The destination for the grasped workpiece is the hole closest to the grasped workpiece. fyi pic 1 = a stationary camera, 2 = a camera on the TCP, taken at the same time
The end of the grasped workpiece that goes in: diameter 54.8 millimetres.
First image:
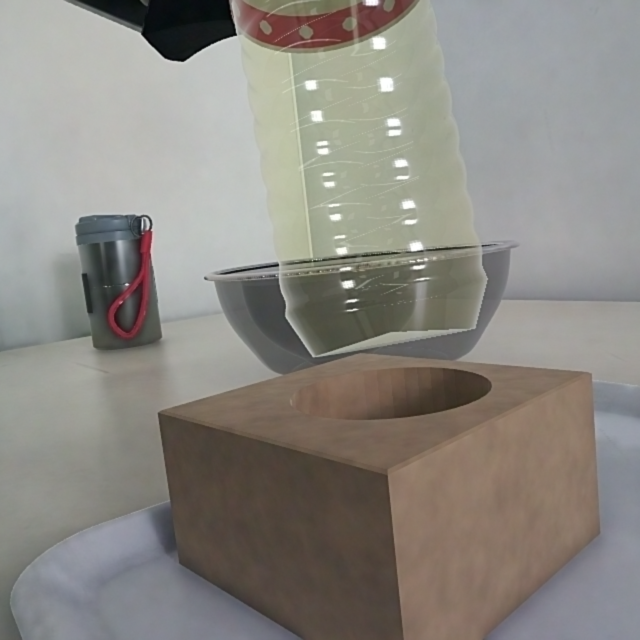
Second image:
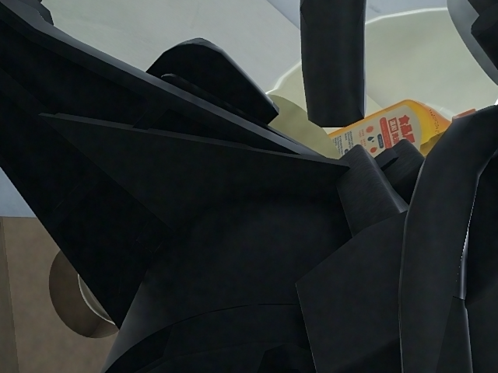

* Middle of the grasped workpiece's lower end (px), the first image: (393, 343)
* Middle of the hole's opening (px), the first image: (388, 389)
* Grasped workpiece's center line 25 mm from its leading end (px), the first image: (376, 253)
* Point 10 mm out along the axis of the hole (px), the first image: (385, 354)
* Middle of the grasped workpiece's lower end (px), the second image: (119, 280)
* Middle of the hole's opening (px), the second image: (96, 285)
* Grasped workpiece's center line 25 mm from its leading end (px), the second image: (142, 265)
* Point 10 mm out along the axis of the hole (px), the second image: (107, 281)
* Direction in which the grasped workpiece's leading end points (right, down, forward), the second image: [-0.64, 0.43, 0.63]
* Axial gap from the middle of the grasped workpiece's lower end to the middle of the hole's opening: 13.7 mm
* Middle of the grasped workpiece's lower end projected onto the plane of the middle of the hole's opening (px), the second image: (103, 286)
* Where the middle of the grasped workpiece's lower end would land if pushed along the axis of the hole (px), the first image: (397, 392)

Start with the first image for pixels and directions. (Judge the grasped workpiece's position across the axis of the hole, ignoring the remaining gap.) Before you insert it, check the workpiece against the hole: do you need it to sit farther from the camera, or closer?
Farther

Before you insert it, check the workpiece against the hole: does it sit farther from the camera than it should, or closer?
Closer

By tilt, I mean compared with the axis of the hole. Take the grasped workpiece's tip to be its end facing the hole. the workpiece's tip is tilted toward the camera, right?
yes

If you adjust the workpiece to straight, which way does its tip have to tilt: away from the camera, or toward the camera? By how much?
Away from the camera, 11 degrees

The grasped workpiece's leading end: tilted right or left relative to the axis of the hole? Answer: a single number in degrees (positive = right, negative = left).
5

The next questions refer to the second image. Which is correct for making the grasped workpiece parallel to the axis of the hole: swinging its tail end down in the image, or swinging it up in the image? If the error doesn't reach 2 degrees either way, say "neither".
Down

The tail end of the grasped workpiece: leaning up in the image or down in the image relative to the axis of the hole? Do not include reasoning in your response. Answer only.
Up
